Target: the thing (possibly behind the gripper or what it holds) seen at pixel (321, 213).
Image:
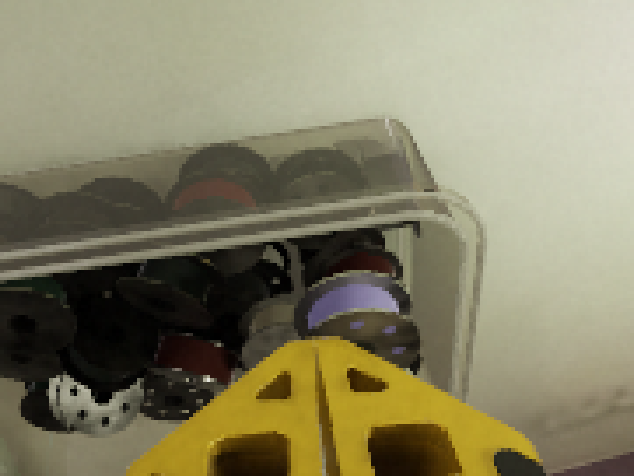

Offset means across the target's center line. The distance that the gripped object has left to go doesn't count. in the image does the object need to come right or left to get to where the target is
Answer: left
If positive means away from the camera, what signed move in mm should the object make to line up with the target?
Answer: +6.5 mm
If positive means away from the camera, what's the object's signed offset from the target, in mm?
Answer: -6.5 mm
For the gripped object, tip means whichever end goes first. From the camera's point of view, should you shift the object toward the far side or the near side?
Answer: The far side
